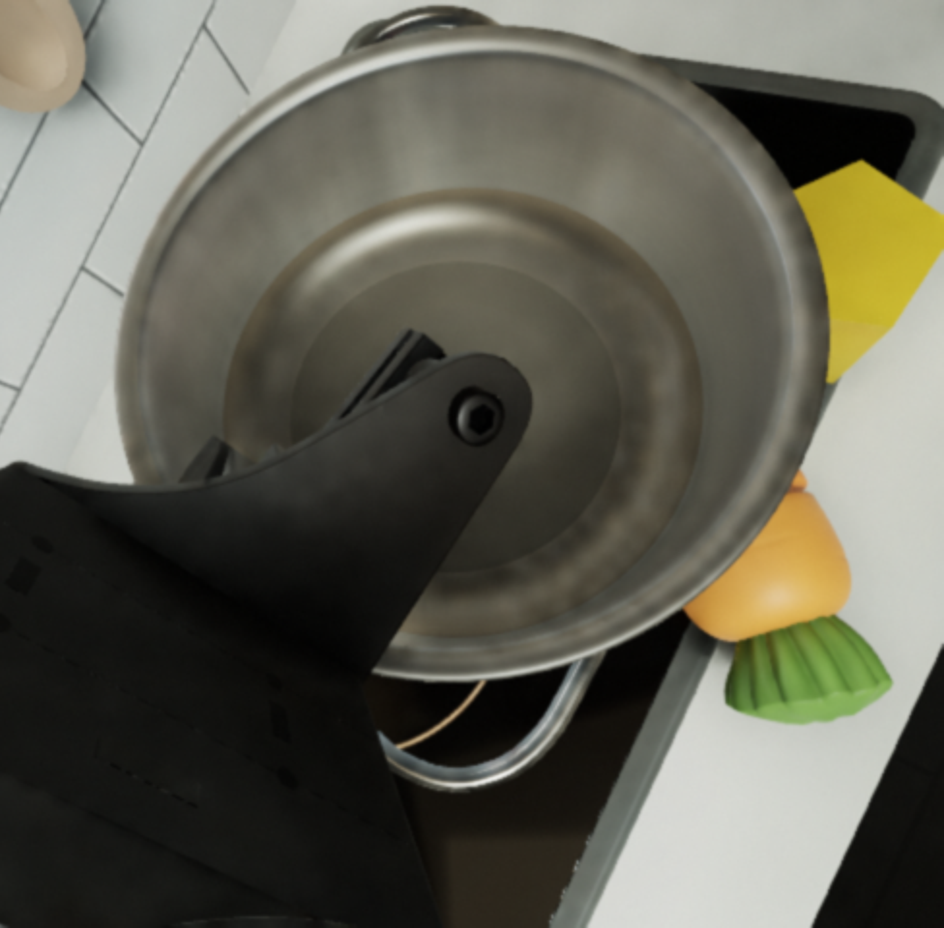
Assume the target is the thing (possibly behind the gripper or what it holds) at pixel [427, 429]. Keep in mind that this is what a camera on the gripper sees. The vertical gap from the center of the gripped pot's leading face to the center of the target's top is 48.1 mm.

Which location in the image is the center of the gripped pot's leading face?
(446, 409)

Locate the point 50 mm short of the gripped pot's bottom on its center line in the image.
(431, 323)

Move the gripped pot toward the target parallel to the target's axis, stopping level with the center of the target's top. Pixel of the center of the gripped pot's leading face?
(477, 450)

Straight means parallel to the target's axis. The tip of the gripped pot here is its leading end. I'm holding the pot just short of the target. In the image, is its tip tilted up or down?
Down

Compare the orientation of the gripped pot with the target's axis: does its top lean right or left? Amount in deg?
right, 8 degrees

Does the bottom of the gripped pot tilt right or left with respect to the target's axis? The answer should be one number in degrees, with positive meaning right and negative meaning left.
-8

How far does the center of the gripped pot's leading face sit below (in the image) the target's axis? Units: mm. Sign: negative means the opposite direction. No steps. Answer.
8.3
